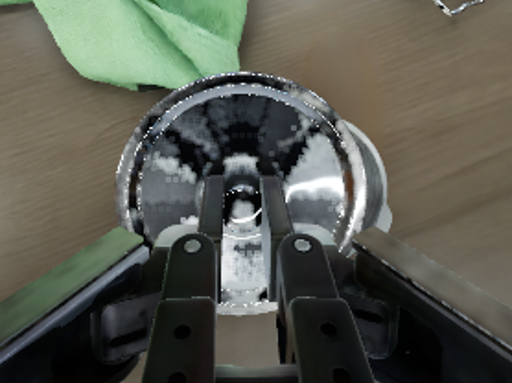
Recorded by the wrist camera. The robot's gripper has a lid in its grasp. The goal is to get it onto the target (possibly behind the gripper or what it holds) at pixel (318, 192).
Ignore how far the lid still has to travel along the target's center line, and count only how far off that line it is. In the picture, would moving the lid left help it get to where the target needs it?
No

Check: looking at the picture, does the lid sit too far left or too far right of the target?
Too far left

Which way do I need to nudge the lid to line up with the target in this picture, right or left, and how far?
Right, 30.7 mm

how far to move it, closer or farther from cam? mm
farther, 16.6 mm

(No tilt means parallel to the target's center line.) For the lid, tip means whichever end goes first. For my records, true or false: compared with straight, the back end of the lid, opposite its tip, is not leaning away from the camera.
False
